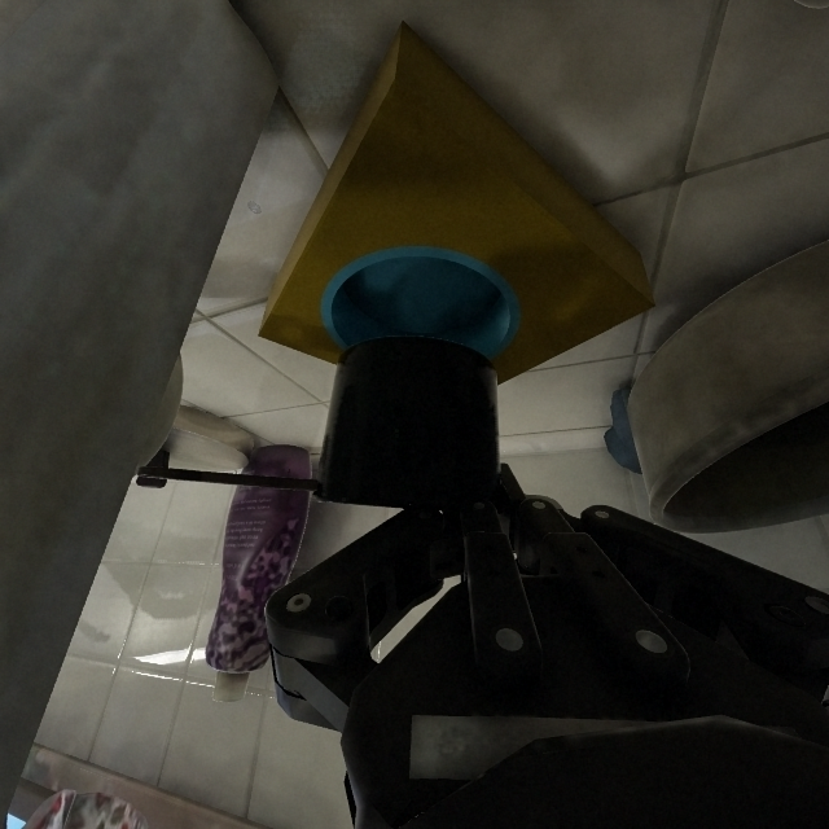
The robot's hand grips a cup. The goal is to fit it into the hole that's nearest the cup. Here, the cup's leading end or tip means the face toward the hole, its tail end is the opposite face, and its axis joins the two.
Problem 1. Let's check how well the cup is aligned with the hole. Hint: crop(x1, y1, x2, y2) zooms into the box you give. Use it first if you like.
crop(220, 220, 660, 660)
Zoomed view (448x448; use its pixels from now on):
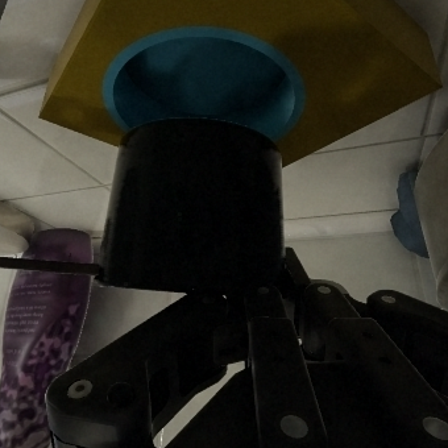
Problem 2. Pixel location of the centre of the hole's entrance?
(203, 108)
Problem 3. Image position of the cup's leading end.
(200, 149)
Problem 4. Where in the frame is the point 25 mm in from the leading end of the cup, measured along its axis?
(196, 203)
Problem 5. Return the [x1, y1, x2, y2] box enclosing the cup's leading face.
[122, 114, 278, 172]
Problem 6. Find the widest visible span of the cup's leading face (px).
157 px
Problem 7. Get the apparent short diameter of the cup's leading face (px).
57 px
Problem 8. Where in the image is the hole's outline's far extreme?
(200, 154)
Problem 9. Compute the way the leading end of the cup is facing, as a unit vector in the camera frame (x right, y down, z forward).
[0.07, -0.97, 0.23]
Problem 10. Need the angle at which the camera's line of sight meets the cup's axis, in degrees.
69.3 degrees
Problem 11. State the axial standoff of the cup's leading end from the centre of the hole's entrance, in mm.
12 mm
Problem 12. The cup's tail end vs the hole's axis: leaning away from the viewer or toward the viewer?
away
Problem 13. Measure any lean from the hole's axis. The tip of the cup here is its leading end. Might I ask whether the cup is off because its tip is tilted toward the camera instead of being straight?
Yes
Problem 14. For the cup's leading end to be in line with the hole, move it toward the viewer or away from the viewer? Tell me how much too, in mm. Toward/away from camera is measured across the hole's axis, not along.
toward, 13 mm
